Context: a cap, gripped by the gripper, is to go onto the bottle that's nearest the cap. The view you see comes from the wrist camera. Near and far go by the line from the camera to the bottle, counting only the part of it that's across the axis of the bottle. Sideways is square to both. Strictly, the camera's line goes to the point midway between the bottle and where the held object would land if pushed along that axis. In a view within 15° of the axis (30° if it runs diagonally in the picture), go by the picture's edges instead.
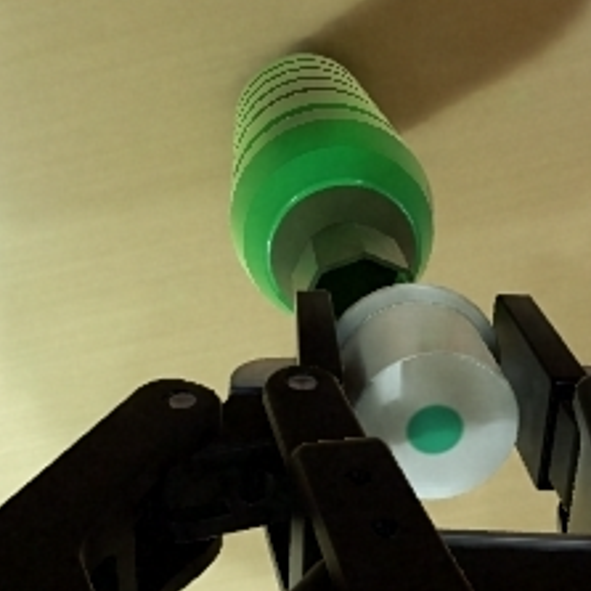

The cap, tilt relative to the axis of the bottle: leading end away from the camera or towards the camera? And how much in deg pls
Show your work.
Leading end at [409, 363]
20 mm back along its center line: [431, 418]
If it were straight, that would be at [431, 419]
The difference has a component of 1.0 px towards the camera
At about 4.75 px/mm, that's 1.0 / 4.75 = 0.2 mm
Its rear end leans asin(0.2 / 20) = 1° that way, so its leading end points away from the camera
Final answer: Away, 1°

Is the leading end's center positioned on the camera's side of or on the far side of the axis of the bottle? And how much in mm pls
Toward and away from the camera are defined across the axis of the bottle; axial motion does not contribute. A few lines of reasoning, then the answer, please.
Leading end at [409, 363], bottle at [360, 312]
Gap along the axis ≈ 22.2 mm
Pushed straight on, it lands at [389, 314]
Its miss has a component of 11.5 px away from the camera
Scale that way ≈ 3.92 px/mm
Offset = 11.5 / 3.92 = 2.9 mm
Final answer: Far side, 2.9 mm

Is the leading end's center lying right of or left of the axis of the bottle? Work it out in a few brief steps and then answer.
Leading end at [409, 363], bottle at [360, 312]
Gap along the axis ≈ 22.2 mm
Pushed straight on, it lands at [389, 314]
Its miss has a component of 26.7 px right
Scale that way ≈ 4.4 px/mm
Offset = 26.7 / 4.4 = 6.1 mm
Final answer: Right
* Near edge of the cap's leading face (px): [381, 286]
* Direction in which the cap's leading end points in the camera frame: [-0.01, -0.33, 0.94]
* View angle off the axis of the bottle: 27°
